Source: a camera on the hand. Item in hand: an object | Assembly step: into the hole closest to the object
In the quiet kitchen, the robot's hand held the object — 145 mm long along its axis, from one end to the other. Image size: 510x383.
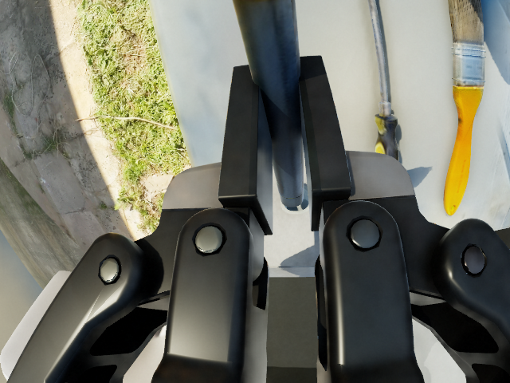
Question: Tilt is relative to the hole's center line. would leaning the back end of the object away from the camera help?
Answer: yes
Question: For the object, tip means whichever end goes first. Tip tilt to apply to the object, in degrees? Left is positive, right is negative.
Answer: -3°
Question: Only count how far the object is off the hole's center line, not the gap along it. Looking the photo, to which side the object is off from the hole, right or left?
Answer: Left
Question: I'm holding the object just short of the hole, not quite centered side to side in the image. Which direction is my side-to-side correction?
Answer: Rightward.
